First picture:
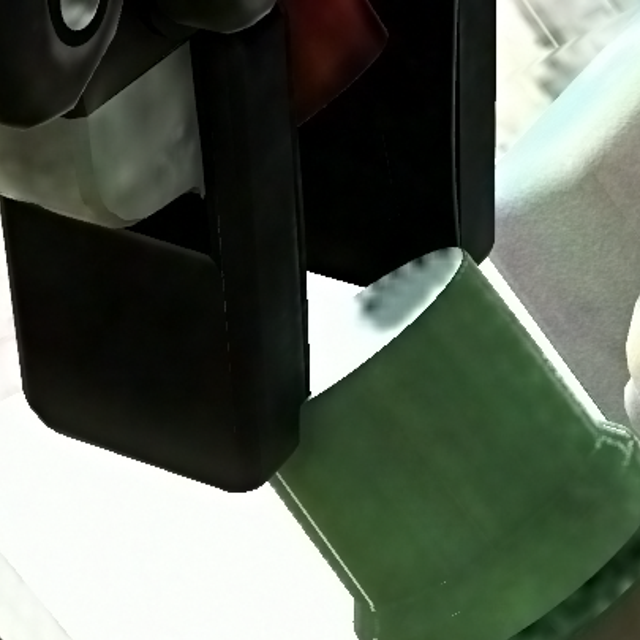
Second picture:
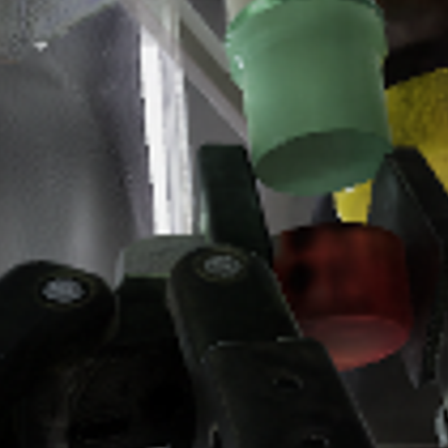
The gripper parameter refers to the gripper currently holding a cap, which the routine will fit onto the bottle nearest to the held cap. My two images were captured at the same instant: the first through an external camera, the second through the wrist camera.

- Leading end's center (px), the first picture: [252, 124]
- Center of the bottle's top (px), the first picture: [344, 337]
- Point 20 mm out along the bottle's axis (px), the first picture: [180, 119]
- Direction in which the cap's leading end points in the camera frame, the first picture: [0.55, 0.78, 0.29]
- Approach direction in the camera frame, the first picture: [0.61, 0.75, 0.25]
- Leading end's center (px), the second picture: [321, 259]
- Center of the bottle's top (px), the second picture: [324, 164]
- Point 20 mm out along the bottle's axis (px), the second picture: [341, 287]
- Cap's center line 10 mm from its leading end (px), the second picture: [328, 323]
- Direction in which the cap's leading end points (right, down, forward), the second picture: [-0.02, -0.76, 0.65]
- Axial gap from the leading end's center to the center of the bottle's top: 16.5 mm
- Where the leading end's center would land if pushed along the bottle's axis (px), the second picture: [307, 158]
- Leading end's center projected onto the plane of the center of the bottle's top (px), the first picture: [385, 304]
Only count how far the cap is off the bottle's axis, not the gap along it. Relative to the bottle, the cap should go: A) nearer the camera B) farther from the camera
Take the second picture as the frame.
B
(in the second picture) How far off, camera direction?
3.1 mm too close to the camera.
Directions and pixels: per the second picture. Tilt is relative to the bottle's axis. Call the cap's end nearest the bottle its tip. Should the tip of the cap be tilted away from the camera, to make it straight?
No
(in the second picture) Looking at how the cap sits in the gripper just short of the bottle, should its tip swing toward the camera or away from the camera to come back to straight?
Its tip should swing 4° toward the camera.
